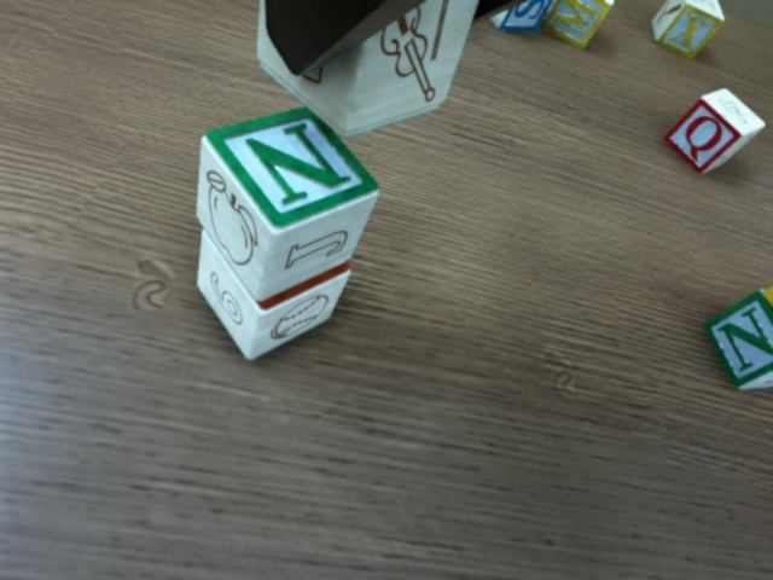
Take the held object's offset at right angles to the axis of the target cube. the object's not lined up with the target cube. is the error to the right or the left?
to the right

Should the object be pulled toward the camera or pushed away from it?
pulled

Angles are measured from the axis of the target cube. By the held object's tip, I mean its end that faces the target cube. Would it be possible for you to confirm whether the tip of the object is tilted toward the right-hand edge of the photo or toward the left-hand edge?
It is tilted toward the right-hand edge.

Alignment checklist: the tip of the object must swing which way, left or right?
left

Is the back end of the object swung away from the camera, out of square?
Yes

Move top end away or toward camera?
toward

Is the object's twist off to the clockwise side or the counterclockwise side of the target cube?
counterclockwise

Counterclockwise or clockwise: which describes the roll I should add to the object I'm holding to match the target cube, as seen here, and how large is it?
Clockwise, 2°.

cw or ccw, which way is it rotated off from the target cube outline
ccw
